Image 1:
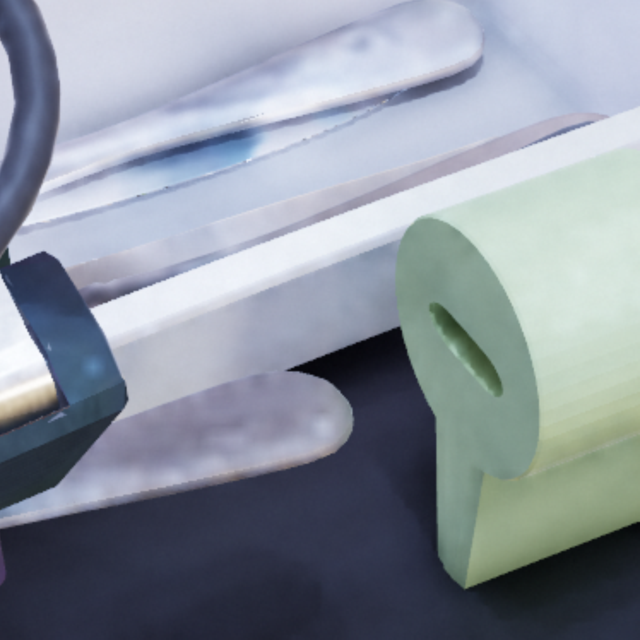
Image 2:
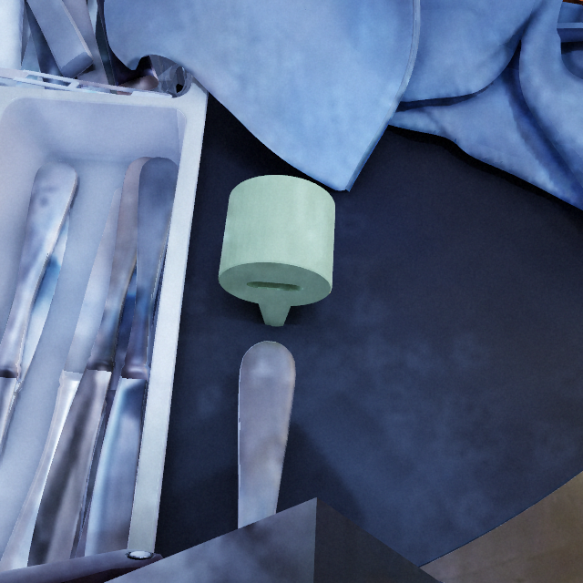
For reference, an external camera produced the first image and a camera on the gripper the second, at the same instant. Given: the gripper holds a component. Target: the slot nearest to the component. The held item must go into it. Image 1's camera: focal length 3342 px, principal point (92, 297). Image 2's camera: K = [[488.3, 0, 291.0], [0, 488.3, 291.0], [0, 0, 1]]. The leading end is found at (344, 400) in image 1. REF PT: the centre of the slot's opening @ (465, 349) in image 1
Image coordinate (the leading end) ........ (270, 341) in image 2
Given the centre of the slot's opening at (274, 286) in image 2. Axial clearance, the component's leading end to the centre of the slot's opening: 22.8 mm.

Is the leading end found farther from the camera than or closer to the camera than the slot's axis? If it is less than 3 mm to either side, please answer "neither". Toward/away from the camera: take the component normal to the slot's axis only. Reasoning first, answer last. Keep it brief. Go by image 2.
Image 2: leading end at (270, 341), slot at (274, 286)
Image 1: leading end at (344, 400), slot at (465, 349)
Let g be the gap along the axis, d the offset away from image 2's camera, and s the offset to the right in image 2
s ≈ 0.1 mm
In image 2 it looks 21.6 mm out along the axis: 0.92 g + 0.38 d = 21.6
In image 1 it looks 1.1 mm across the axis (down is positive): 0.66 d + 0.75 s = 1.1
Solving: g = 22.8 mm, d = 1.6 mm
Answer: neither
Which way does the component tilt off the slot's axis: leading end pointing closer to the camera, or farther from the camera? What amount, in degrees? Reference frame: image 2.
farther, 6 deg
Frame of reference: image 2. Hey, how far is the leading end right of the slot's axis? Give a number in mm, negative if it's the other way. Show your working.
Leading end at (270, 341), slot at (274, 286)
Gap along the axis ≈ 22.8 mm
Pushed straight in, it lands at (275, 287)
Its miss has a component of 0.3 px right
Scale that way ≈ 2.46 px/mm
Offset = 0.3 / 2.46 = 0.1 mm
Answer: 0.1
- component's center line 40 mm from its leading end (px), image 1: (126, 461)
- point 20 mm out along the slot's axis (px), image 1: (359, 387)
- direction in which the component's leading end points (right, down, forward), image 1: [0.89, -0.23, 0.40]
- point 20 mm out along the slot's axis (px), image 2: (270, 333)
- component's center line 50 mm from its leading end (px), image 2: (259, 477)
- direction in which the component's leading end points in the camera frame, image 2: [0.05, -0.88, 0.47]
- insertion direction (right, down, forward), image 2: [0.07, -0.92, 0.37]
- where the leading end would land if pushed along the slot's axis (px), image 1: (465, 356)
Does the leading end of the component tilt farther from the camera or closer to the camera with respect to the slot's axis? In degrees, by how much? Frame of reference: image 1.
farther, 5 deg
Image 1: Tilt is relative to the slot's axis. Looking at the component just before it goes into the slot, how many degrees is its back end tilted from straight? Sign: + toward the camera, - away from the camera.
+5°
